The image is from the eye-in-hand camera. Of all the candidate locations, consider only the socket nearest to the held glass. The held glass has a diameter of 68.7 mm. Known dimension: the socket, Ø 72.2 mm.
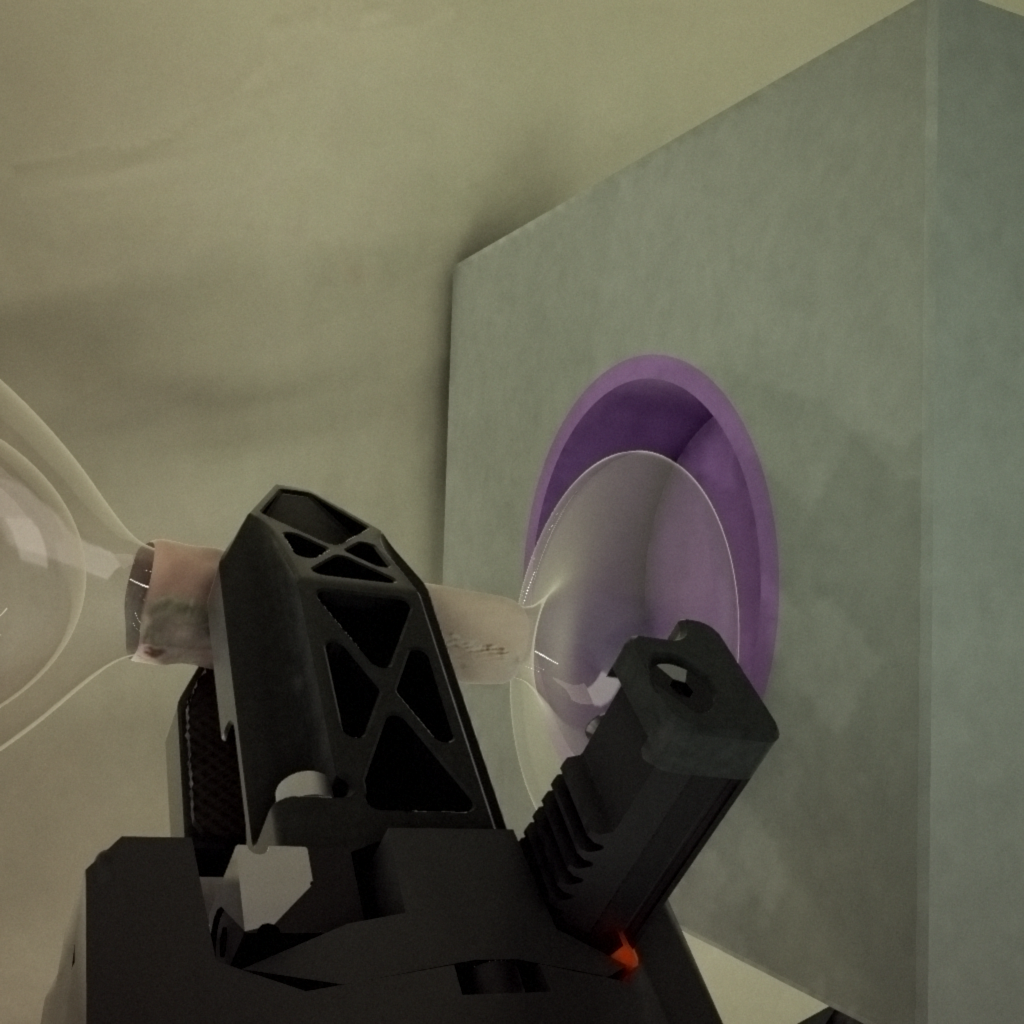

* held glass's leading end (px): (613, 652)
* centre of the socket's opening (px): (627, 586)
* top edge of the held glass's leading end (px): (630, 453)
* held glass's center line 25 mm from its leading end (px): (479, 638)
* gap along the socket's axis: 4.8 mm
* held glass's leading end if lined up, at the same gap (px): (604, 585)
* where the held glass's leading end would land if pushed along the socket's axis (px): (637, 652)
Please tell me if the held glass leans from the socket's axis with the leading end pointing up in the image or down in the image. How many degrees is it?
down, 5 degrees
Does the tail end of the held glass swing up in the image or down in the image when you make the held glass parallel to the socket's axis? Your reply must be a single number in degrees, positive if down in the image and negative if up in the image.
5
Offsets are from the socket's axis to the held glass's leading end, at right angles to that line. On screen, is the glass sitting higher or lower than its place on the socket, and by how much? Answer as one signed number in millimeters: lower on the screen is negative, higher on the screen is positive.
-11.4 mm
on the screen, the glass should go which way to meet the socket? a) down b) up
b
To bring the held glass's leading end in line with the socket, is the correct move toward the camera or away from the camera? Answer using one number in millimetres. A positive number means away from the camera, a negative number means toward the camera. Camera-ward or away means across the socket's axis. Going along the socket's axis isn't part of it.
3.2
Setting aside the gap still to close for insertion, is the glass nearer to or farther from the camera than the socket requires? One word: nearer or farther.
nearer
